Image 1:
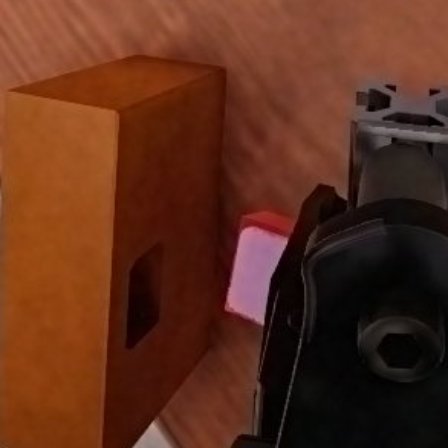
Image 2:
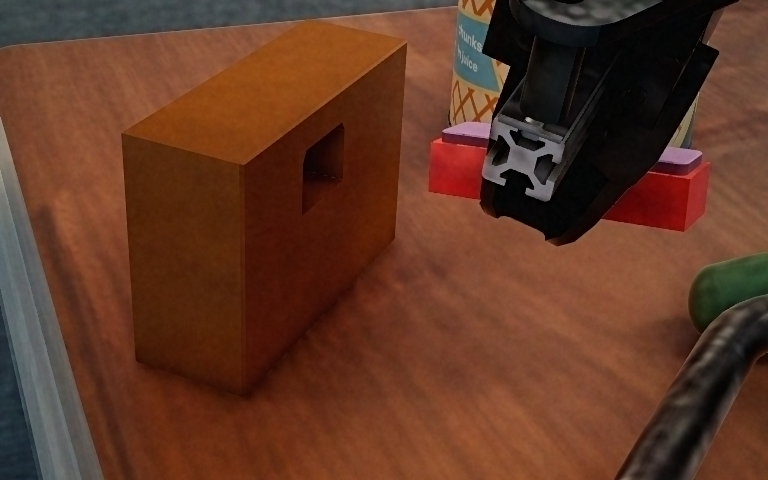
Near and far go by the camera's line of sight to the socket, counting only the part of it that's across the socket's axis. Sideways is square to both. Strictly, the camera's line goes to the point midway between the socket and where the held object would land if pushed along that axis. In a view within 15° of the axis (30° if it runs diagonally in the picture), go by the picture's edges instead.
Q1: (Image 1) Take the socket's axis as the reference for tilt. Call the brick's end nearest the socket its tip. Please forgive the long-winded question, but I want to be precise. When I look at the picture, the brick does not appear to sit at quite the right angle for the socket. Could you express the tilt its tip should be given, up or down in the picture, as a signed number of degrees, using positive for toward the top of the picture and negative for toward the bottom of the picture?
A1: -5°

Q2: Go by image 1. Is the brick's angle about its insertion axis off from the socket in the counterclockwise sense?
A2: No.

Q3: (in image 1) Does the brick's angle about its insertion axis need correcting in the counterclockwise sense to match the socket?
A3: Yes.

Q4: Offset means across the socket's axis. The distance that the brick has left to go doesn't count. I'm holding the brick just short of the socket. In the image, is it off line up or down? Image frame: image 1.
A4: up

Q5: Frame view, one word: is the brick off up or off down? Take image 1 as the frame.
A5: up

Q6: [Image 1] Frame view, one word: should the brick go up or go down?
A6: down

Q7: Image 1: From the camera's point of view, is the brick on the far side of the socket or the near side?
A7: The near side

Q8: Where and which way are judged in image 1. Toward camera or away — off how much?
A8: 8.1 mm toward the camera.

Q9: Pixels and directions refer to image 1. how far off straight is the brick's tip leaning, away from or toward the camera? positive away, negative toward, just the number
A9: +5°

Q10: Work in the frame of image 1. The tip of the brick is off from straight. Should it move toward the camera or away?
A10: toward

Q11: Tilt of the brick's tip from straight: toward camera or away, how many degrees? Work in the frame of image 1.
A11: Away, 5°
